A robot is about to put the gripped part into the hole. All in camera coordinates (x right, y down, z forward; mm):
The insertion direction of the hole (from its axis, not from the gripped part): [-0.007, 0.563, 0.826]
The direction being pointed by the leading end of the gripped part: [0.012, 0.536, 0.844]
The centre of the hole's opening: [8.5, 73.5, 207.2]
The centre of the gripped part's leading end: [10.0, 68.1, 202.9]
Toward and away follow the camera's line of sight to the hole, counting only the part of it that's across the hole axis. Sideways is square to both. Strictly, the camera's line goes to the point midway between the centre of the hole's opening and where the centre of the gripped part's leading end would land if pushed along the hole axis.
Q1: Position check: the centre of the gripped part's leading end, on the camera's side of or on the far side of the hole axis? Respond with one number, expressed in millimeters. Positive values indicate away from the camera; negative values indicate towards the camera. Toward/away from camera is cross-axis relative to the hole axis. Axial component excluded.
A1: 2.3

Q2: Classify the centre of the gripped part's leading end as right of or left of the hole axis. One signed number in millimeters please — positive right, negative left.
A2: 1.0

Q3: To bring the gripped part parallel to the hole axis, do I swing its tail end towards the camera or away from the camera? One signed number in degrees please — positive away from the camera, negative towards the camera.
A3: 2.1

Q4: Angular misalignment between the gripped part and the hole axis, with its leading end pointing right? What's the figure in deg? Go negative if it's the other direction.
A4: 0.7
